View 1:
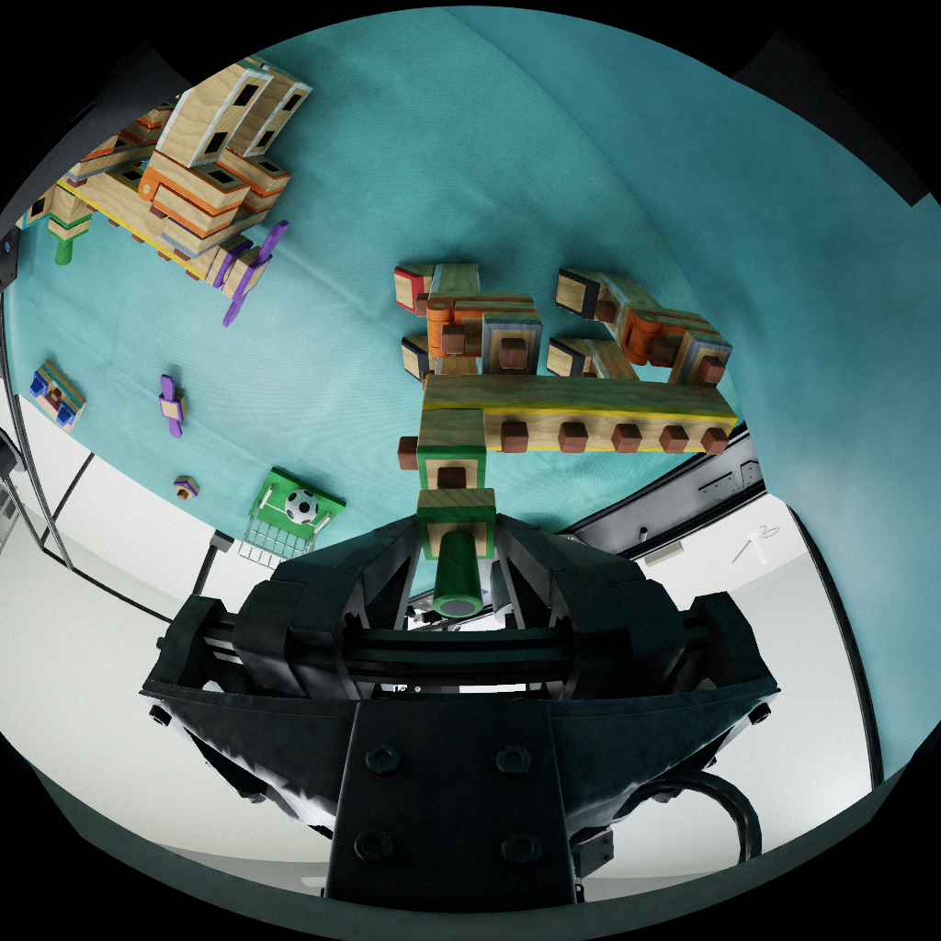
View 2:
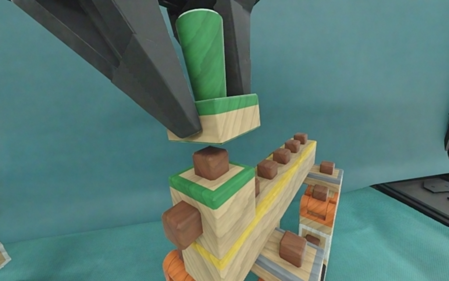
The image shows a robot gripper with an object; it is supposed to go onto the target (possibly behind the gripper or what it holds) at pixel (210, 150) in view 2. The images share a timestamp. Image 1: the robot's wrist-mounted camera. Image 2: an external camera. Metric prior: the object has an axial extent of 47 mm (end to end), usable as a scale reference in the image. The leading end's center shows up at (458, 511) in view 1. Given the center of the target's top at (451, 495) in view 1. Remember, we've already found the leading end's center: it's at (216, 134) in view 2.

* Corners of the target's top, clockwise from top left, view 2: (191, 152), (209, 144), (228, 148), (210, 157)
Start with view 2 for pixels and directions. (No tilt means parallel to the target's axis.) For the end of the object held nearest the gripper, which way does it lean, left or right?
left
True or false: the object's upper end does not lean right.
true
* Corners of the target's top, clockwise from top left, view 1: (436, 486), (465, 486), (465, 503), (438, 503)
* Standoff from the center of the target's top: 7.6 mm
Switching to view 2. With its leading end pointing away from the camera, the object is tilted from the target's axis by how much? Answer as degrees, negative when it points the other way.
-4
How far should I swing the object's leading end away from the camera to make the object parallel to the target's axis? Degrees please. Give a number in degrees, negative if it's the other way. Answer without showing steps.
4
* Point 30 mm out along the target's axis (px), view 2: (203, 84)
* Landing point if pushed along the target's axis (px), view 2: (217, 149)
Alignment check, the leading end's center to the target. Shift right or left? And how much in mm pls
Left, 3.6 mm
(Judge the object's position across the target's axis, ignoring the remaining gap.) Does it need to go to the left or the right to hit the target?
left
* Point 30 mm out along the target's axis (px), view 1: (450, 553)
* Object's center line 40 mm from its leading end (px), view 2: (201, 40)
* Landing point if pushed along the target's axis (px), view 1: (458, 498)
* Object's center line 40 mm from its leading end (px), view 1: (457, 591)
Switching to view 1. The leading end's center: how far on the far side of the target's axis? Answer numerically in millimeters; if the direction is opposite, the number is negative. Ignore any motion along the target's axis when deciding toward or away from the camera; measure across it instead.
2.0
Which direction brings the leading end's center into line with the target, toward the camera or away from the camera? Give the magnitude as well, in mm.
Toward, 2.0 mm
